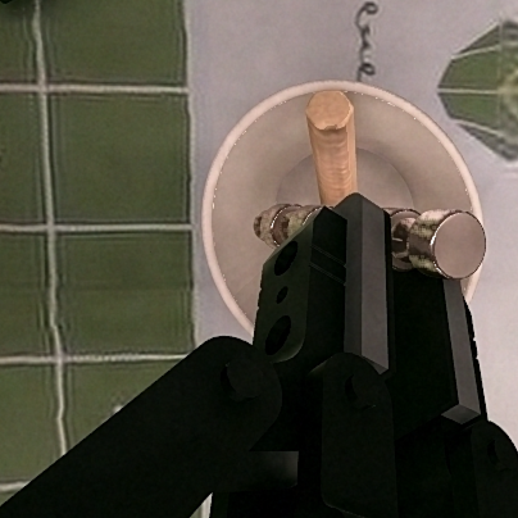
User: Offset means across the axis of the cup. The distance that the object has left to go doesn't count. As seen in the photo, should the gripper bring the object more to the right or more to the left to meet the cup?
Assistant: It should bring it more to the right.
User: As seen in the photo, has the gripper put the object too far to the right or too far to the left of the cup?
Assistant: It has put it too far to the left.
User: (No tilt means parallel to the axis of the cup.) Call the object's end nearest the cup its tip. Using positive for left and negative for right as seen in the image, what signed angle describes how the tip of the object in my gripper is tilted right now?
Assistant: 28°
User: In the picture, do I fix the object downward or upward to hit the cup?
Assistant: Fix it downward in the picture.
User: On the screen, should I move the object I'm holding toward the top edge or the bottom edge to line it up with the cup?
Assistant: bottom
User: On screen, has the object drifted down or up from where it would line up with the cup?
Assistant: Up
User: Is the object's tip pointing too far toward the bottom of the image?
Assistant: Yes
